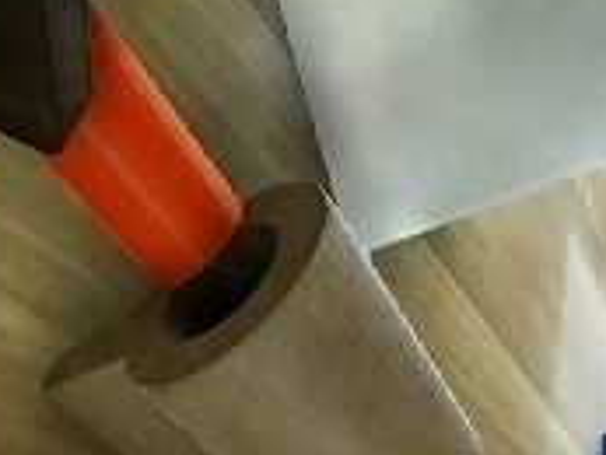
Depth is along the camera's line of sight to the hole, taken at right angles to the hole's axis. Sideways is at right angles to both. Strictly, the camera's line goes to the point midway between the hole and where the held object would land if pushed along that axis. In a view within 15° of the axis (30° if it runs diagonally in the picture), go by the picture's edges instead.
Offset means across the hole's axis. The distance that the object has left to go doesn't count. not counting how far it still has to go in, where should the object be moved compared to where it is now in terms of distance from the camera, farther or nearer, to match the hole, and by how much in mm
nearer, 11.4 mm
